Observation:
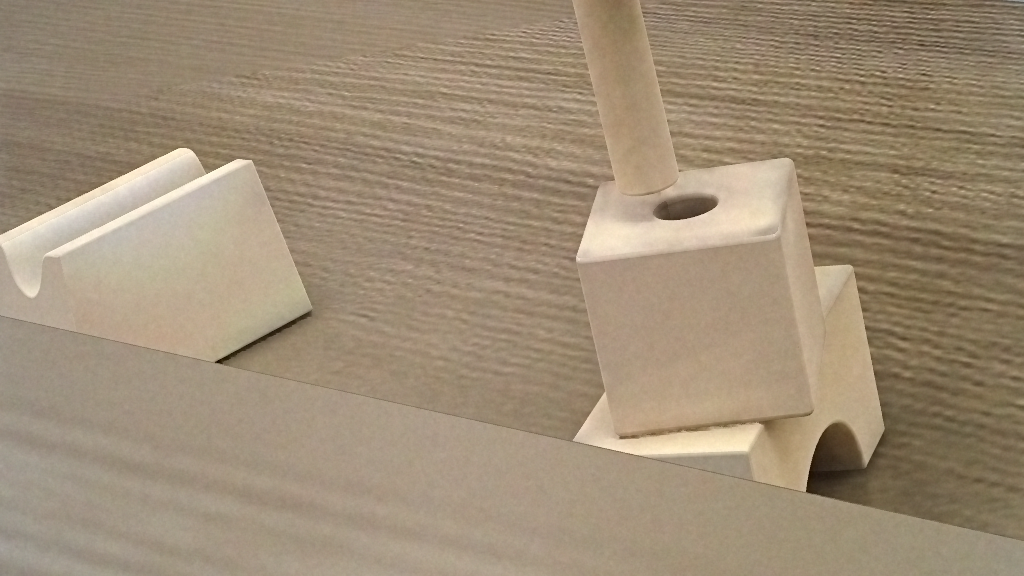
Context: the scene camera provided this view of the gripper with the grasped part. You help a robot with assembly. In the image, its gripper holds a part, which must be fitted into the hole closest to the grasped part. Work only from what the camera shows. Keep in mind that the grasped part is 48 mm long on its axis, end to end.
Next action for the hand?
Shift the part 5 mm to the right. Then push it straight in.
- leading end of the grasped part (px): (648, 184)
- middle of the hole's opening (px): (685, 205)
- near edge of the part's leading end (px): (651, 195)
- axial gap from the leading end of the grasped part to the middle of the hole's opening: 5 mm
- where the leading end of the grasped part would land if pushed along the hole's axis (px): (655, 212)
